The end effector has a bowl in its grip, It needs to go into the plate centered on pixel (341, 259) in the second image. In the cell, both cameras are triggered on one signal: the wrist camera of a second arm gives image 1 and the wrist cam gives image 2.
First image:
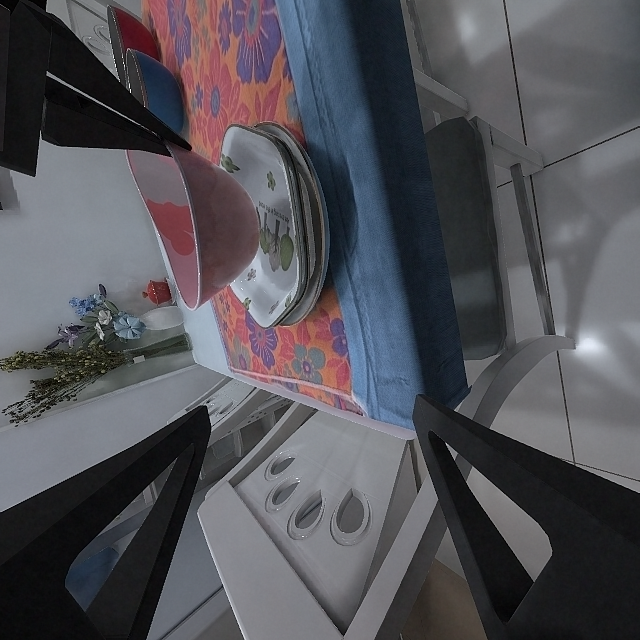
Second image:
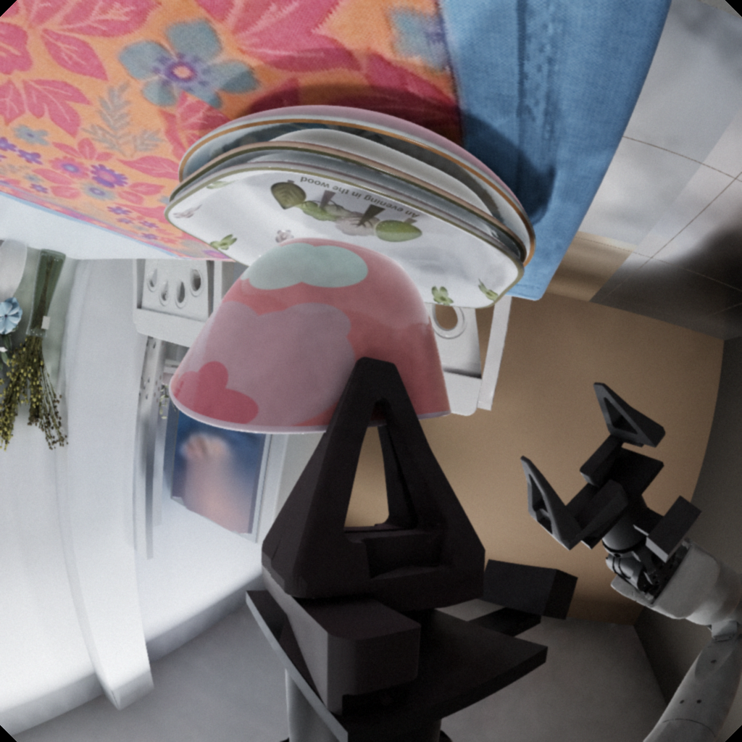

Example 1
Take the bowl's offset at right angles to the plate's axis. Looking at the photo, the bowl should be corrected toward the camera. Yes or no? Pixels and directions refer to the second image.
No
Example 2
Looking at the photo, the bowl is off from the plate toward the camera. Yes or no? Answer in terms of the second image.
Yes
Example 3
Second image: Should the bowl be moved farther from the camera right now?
Yes
